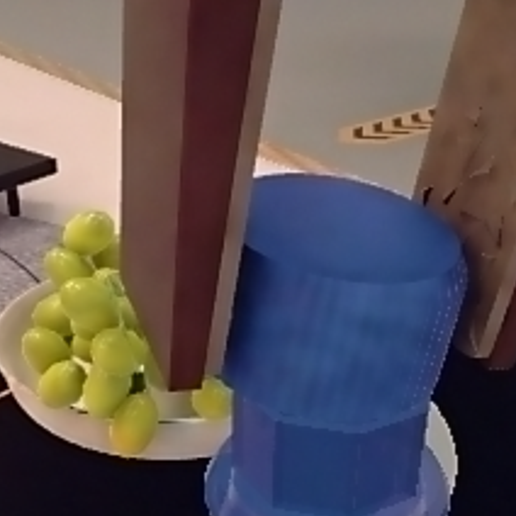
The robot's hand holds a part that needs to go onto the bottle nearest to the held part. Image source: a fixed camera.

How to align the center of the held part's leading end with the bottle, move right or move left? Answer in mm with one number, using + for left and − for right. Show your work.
Lower end at (315,345), bottle at (335,376)
Gap along the axis ≈ 3.6 mm
Pushed straight on, it lands at (313,371)
Its miss has a component of 22.8 px left
Scale that way ≈ 8.22 px/mm
Offset = 22.8 / 8.22 = 2.8 mm
=> -2.8
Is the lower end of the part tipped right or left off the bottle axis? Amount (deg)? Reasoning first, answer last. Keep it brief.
Lower end at (315,345)
10 mm back along its center line: (330,271)
If it were straight, that would be at (319,268)
The difference has a component of 11.0 px right
At about 8.76 px/mm, that's 11.0 / 8.76 = 1.3 mm
Its back end leans asin(1.3 / 10) = 7° that way, so its lower end points left
=> left, 7°
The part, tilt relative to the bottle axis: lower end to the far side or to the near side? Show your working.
If it were straight, the part would be seen about 62° from end-on
It's seen about 59° from end-on
Its back end leans 62 - 59 = 3° to the near side, so its lower end points to the far side
=> far side
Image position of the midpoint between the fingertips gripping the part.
(317,315)
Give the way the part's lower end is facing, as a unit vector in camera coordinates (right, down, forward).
[-0.17, 0.80, 0.58]
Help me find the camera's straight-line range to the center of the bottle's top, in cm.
11.5 cm
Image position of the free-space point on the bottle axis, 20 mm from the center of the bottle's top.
(348,219)
